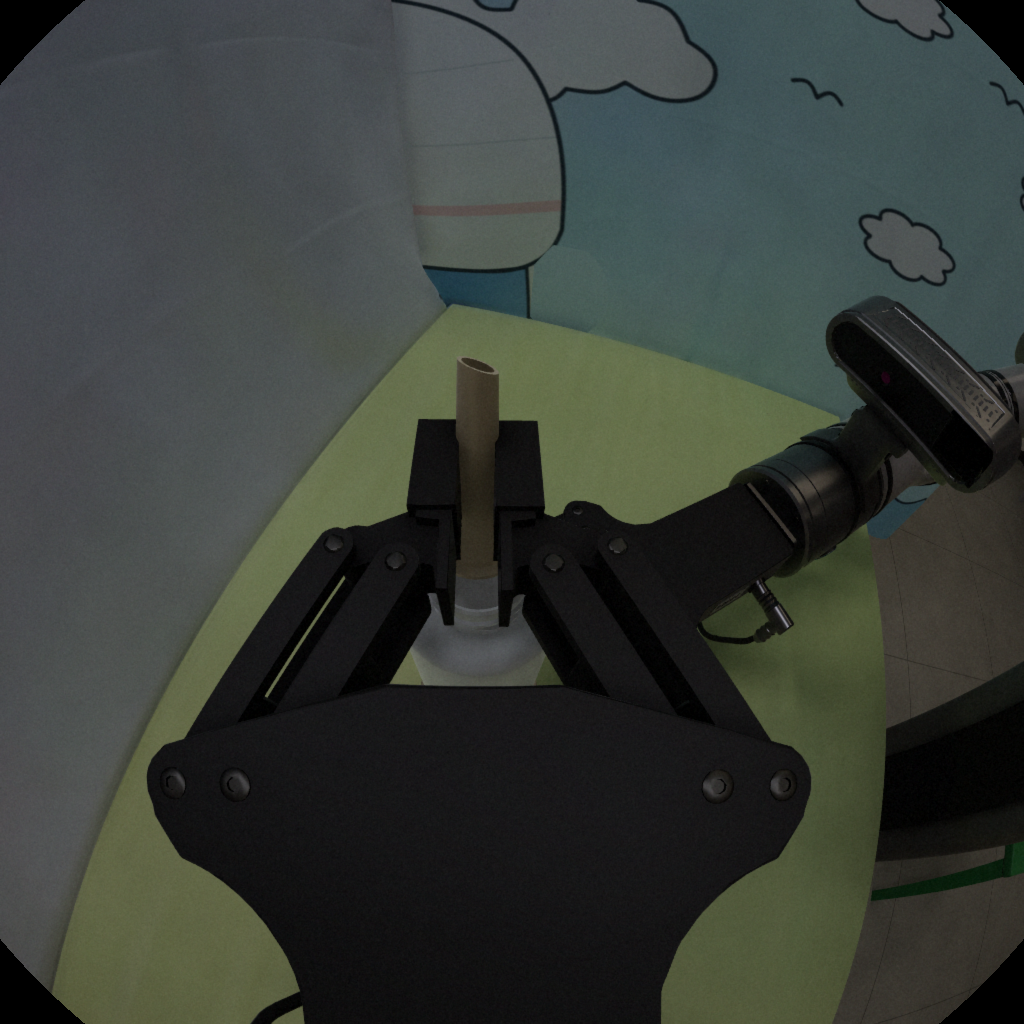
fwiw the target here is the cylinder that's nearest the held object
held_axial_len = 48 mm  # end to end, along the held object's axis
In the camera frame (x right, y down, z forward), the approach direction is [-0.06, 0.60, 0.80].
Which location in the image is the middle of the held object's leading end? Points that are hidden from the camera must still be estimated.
(477, 539)
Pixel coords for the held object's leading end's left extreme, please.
(430, 538)
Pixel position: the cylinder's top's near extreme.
(478, 614)
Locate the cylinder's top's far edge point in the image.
(478, 523)
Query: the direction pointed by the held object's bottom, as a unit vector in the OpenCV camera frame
[-0.06, 0.63, 0.78]
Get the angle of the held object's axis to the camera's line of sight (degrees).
36
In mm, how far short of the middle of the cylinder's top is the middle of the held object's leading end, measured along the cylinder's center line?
1.2 mm
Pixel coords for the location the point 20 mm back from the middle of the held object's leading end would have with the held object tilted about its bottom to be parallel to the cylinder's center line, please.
(477, 482)
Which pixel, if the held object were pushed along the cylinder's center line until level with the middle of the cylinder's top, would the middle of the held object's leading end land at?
(477, 541)
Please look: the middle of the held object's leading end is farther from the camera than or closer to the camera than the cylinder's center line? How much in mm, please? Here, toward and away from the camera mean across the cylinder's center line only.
6.5 mm farther
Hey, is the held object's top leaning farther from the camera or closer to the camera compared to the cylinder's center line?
Farther
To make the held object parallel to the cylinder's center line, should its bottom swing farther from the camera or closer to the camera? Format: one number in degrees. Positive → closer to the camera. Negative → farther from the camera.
-2
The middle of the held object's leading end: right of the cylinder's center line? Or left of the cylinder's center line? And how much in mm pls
0.3 mm left
